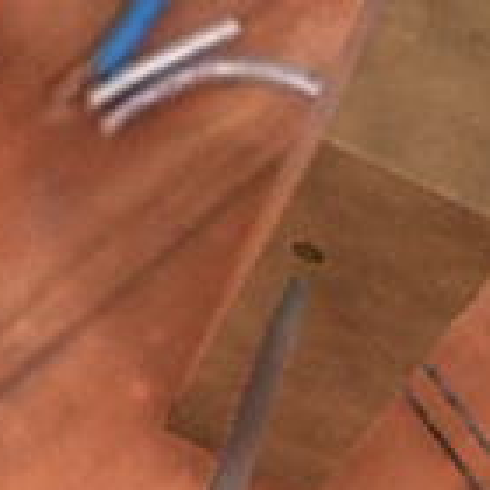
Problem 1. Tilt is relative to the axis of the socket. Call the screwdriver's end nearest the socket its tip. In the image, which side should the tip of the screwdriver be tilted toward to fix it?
Right
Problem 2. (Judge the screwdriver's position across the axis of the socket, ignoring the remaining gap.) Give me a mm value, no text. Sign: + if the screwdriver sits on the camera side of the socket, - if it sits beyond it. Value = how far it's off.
3.4
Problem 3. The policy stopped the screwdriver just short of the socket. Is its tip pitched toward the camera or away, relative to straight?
Its tip is pitched away from the camera.
